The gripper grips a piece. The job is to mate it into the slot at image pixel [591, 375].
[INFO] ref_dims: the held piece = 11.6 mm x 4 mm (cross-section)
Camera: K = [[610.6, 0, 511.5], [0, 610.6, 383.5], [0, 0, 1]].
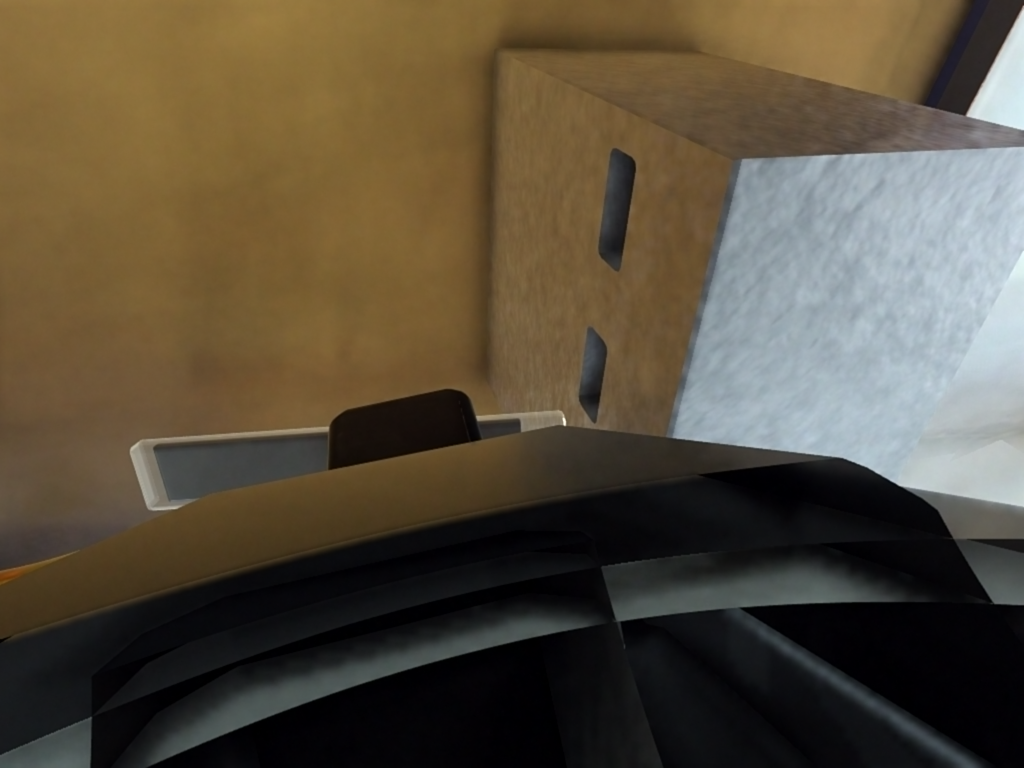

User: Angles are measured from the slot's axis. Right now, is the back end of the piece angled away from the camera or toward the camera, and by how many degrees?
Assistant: Away from the camera, 16 degrees
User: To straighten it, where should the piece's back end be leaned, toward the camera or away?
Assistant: It should be leaned toward the camera.
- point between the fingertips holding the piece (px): (413, 454)
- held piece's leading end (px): (565, 446)
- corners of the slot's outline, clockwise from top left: (588, 322), (608, 346), (595, 427), (577, 400)
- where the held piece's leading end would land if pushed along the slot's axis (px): (588, 442)
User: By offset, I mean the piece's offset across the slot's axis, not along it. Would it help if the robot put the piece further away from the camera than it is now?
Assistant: No
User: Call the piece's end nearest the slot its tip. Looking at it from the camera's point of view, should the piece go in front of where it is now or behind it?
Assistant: front
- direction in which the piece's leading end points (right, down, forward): [1.00, -0.07, -0.01]
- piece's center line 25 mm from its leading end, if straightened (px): (411, 473)
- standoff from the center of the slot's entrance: 4 mm
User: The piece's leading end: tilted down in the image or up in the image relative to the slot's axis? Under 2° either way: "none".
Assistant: down
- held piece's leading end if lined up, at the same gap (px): (568, 378)
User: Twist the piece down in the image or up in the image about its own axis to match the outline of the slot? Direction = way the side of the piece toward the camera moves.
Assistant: down
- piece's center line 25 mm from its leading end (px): (412, 456)
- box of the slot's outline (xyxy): [577, 322, 608, 427]
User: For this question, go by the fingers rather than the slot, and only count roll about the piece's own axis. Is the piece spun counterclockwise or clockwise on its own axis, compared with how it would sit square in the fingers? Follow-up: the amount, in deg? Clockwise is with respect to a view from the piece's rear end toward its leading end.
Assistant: 14° counterclockwise
